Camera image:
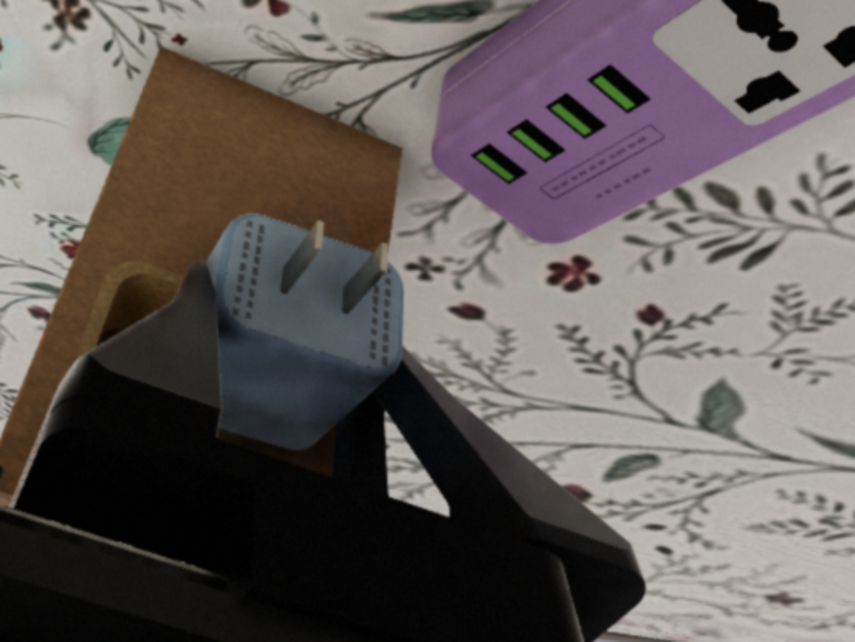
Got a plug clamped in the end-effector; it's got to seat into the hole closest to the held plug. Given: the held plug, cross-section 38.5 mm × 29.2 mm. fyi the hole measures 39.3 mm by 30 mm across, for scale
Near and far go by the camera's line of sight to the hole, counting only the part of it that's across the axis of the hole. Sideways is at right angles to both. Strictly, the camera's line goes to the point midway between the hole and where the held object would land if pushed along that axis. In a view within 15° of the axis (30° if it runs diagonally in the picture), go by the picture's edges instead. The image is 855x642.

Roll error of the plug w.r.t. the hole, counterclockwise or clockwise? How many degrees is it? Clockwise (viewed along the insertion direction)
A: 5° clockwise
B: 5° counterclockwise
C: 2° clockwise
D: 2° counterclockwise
B

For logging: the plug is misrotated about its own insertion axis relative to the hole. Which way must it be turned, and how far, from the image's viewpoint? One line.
clockwise 5 degrees

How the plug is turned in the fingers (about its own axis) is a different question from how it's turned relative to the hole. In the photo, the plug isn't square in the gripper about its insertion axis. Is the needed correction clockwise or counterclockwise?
Clockwise

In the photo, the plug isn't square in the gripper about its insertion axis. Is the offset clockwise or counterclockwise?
Counterclockwise

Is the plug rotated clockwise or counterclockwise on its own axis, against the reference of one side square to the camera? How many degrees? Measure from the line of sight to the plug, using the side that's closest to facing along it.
27° counterclockwise
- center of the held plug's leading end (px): (243, 377)
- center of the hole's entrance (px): (188, 347)
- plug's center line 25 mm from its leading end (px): (287, 325)
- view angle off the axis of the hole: 33°
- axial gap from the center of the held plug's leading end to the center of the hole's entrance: 0.04 cm
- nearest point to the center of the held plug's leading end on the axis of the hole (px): (189, 346)
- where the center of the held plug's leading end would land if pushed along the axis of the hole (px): (243, 378)
